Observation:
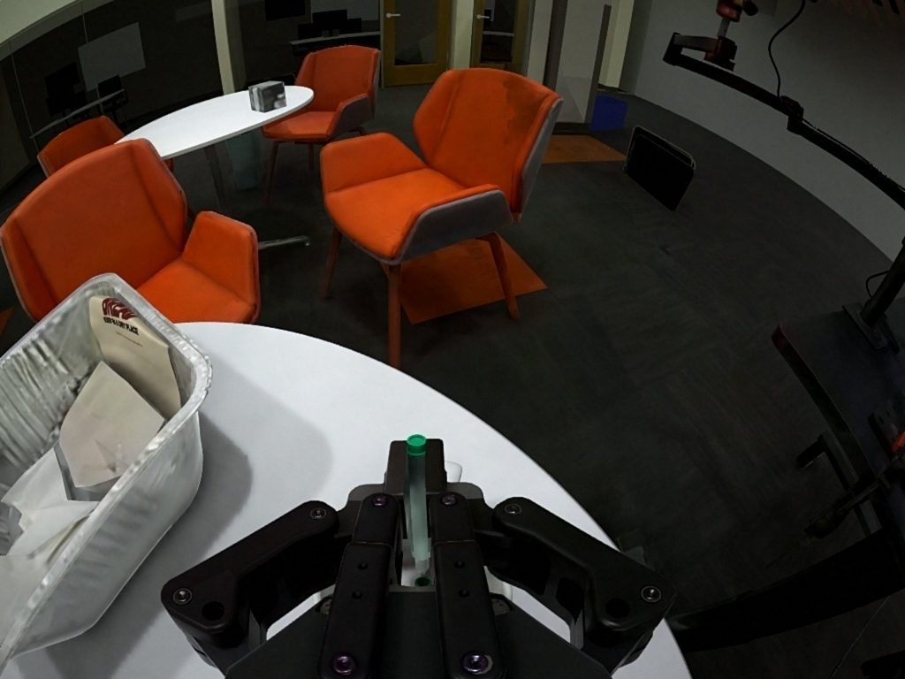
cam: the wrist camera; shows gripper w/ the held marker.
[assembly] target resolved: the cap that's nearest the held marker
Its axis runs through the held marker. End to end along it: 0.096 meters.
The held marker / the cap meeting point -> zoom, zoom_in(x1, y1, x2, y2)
zoom_in(370, 520, 470, 620)
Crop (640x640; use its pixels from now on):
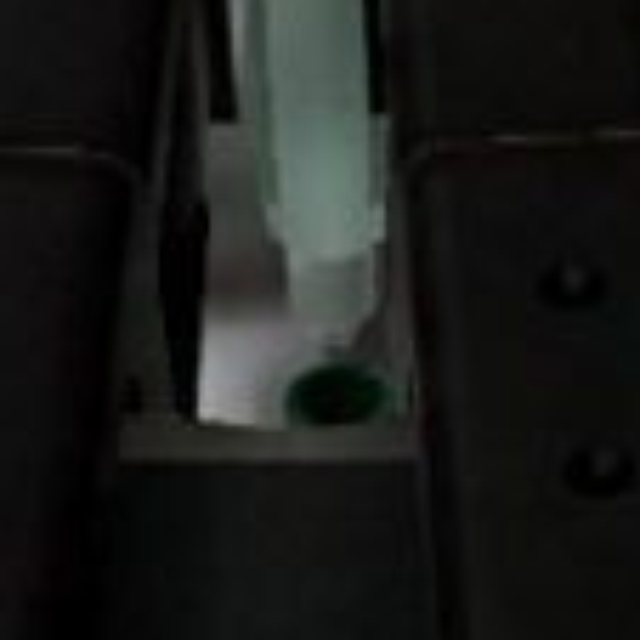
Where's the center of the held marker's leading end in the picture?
[335, 353]
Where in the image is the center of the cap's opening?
[340, 400]
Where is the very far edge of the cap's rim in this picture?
[339, 370]
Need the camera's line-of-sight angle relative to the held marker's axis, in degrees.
33°
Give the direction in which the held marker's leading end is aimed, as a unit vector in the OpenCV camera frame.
[-0.02, 0.92, 0.39]
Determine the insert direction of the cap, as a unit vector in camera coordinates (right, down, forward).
[-0.01, 0.97, 0.25]
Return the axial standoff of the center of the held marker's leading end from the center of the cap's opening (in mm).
9.1 mm
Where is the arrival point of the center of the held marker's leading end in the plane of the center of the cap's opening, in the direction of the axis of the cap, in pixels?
[339, 418]
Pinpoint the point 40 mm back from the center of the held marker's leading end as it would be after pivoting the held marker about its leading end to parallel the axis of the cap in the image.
[320, 18]
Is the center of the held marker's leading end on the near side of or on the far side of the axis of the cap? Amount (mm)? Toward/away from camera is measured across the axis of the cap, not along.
Near side, 2.2 mm
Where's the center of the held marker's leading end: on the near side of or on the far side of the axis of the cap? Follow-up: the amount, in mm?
Near side, 2.2 mm
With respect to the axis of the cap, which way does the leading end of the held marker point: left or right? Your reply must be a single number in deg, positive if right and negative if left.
0
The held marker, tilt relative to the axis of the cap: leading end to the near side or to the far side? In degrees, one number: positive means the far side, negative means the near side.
8
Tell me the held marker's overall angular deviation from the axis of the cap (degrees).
8°
